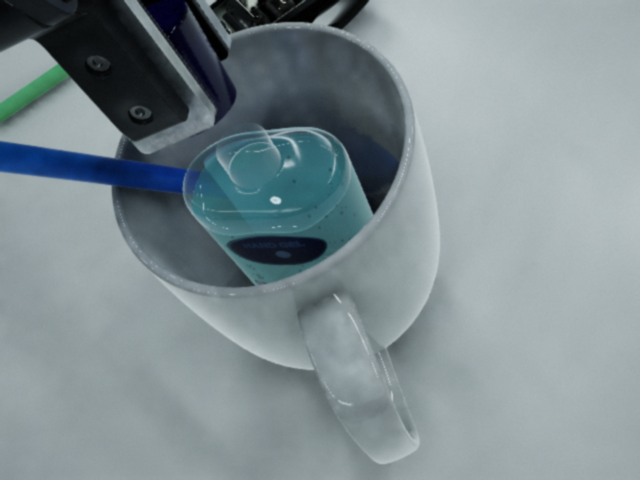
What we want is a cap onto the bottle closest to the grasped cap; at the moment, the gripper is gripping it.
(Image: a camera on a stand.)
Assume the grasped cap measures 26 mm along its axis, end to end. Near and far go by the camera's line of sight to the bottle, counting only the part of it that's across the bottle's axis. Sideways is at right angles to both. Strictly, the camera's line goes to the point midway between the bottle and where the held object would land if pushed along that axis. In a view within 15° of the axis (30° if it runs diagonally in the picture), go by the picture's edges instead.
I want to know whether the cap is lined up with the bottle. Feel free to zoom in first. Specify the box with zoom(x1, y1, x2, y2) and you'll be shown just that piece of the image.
zoom(90, 60, 300, 270)
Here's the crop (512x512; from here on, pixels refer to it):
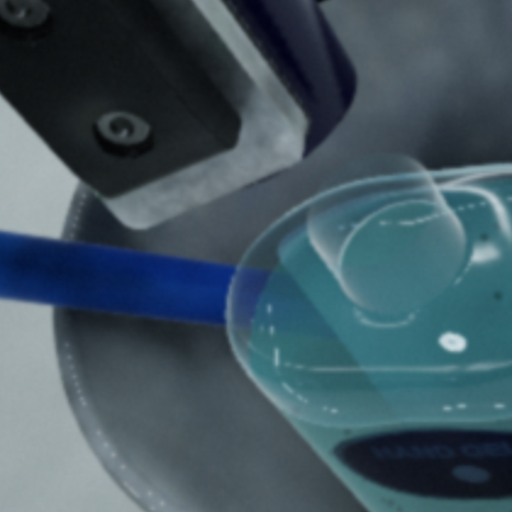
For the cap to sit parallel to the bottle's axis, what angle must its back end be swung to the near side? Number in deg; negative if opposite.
14.9
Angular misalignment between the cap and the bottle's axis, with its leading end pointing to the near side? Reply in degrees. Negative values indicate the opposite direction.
14.9
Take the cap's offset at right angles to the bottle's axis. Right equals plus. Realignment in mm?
4.0 mm
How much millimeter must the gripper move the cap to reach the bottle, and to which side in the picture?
4.0 mm to the right
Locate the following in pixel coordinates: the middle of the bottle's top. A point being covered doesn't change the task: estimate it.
(400, 259)
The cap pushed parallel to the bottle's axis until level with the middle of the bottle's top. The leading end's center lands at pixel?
(343, 236)
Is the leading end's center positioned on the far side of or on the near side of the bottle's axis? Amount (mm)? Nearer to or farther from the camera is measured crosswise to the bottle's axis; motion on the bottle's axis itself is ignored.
Far side, 7.6 mm
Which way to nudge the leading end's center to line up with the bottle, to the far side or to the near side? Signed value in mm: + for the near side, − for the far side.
7.6
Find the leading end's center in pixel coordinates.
(264, 119)
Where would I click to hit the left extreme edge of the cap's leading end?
(175, 176)
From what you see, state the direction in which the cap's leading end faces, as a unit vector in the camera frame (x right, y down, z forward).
[0.38, 0.62, 0.68]
